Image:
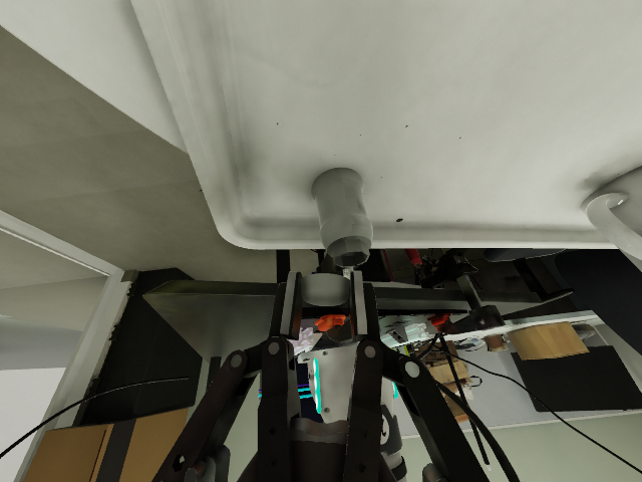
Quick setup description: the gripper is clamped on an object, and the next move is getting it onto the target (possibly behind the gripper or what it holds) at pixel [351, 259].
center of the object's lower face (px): (325, 282)
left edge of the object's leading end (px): (301, 282)
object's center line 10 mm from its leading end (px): (325, 298)
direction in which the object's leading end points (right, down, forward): [0.03, -0.87, 0.48]
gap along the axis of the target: 14.3 mm
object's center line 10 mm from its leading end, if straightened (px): (327, 297)

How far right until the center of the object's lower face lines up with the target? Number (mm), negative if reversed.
19.0

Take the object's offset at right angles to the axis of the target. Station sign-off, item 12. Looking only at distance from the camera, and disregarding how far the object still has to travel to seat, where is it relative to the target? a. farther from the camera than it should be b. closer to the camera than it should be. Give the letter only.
b

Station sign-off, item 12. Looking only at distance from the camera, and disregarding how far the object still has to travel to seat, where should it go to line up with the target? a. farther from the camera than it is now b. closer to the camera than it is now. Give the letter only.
a

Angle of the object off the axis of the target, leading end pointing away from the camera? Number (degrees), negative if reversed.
-3

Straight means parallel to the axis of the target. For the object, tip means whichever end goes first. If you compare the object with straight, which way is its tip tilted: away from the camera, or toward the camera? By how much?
Toward the camera, 3 degrees

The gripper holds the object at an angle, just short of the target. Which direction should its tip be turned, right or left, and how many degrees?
Left, 8 degrees
